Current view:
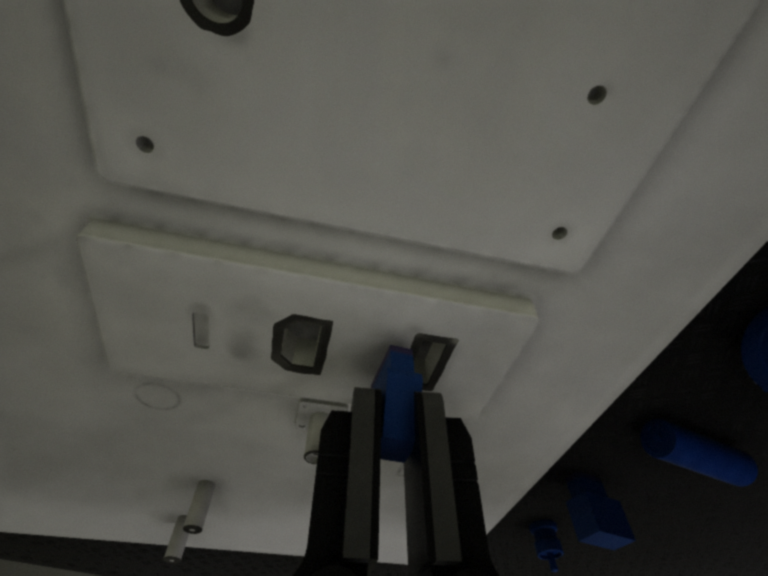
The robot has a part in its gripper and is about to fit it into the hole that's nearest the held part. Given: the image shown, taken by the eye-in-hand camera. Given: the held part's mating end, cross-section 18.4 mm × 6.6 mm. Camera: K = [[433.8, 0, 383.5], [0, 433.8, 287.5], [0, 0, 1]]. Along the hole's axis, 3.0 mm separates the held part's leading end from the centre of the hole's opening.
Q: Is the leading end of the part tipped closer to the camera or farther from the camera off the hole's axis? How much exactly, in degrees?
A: Farther, 1 deg

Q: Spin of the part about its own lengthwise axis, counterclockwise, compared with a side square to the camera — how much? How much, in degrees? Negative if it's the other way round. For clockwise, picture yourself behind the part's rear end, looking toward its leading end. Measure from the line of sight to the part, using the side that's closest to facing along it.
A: -20

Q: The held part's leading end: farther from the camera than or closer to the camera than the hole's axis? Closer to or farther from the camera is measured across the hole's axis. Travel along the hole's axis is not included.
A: Closer

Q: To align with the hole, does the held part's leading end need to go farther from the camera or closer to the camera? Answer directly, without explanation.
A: Farther

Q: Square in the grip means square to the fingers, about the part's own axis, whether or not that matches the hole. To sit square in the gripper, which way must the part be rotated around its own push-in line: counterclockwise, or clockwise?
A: It must be rotated counterclockwise, by 11 degrees.

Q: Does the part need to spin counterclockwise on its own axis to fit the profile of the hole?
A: Yes

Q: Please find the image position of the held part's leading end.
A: [390, 368]

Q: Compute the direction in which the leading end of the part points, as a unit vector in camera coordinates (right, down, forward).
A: [-0.01, -0.63, 0.78]

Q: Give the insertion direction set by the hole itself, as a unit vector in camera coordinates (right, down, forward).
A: [-0.01, -0.64, 0.77]

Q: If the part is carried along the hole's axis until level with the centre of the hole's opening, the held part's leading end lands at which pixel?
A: [390, 360]

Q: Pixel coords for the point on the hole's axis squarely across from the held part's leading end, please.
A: [426, 372]

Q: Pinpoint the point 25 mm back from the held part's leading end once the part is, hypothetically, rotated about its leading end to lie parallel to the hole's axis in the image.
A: [392, 447]

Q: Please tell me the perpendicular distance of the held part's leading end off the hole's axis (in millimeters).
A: 10.5 mm
